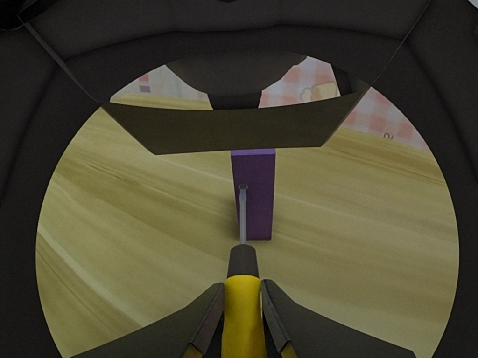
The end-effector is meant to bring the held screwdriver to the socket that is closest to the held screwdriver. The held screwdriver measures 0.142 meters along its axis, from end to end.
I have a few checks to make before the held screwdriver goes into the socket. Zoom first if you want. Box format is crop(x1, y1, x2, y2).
crop(200, 140, 300, 240)
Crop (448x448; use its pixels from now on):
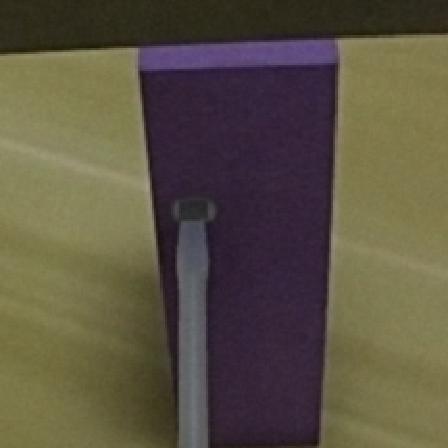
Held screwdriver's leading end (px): (192, 222)
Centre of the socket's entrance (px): (192, 210)
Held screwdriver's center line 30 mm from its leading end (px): (193, 386)
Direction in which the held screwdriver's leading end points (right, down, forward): [0.01, -0.64, 0.77]
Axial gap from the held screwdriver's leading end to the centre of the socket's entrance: 6.3 mm
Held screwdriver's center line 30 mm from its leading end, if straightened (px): (190, 390)
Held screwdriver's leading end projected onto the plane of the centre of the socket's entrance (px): (193, 192)
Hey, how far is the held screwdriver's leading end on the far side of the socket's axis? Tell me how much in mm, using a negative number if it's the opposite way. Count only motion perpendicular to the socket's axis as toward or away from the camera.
-3.6
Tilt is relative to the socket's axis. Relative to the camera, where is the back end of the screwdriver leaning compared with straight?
Toward the camera
